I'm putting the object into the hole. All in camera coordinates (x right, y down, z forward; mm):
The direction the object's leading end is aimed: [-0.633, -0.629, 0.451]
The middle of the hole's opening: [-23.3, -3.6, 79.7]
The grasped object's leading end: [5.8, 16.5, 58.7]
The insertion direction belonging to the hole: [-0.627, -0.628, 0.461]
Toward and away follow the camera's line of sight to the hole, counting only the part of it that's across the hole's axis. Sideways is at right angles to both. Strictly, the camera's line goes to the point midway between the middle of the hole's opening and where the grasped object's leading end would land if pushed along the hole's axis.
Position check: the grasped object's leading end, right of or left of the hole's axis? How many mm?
right, 5.8 mm

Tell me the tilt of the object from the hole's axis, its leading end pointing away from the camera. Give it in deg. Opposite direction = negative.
-1

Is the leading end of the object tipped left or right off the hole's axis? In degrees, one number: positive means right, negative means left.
0

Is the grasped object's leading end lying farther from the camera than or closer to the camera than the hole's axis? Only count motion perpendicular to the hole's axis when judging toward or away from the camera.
closer
